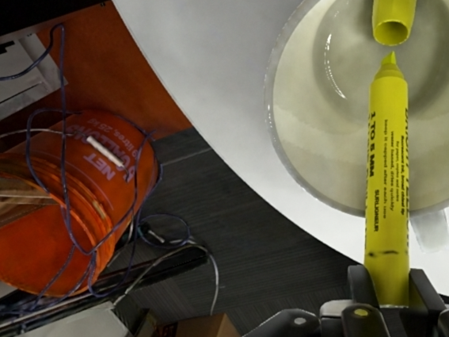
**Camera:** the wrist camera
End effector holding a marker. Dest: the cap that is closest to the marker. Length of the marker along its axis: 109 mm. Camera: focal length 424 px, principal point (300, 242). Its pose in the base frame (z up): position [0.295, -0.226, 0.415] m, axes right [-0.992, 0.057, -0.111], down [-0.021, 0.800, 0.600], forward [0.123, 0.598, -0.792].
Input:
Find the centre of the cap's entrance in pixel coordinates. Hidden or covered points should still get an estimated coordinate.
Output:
(391, 33)
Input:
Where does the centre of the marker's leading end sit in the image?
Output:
(389, 52)
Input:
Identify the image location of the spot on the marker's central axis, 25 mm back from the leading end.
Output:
(389, 106)
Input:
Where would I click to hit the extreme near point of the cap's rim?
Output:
(392, 20)
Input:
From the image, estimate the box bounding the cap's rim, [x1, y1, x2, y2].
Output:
[374, 20, 408, 44]
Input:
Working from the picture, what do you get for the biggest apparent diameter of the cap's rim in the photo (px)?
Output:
33 px
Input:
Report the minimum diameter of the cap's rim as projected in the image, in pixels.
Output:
24 px
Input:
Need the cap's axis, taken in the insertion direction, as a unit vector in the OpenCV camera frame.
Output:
[0.14, -0.96, 0.24]
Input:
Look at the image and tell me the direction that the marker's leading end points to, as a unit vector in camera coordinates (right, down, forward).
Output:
[0.05, -0.98, 0.18]
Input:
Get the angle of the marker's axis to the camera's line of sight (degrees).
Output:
55°
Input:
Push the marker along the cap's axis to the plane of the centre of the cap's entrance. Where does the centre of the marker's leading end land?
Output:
(392, 30)
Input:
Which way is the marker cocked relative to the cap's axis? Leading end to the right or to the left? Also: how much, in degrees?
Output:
Left, 5°
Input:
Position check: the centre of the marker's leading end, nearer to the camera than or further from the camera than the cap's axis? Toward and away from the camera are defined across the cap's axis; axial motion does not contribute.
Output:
Nearer
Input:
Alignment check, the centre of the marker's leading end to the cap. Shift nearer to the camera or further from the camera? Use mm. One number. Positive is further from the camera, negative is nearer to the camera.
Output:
2.0
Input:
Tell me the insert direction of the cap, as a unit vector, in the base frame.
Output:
[-0.09, -0.62, -0.78]
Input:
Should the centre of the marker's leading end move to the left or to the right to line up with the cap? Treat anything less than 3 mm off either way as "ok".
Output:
ok
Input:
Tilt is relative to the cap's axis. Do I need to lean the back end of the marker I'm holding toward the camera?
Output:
Yes.
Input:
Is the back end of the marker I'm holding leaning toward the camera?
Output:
No.
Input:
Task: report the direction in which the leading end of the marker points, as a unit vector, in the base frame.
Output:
[0.00, -0.67, -0.74]
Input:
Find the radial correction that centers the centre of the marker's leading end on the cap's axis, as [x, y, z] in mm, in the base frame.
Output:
[0.2, 1.6, -1.3]
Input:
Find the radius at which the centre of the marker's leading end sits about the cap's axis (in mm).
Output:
2.0 mm
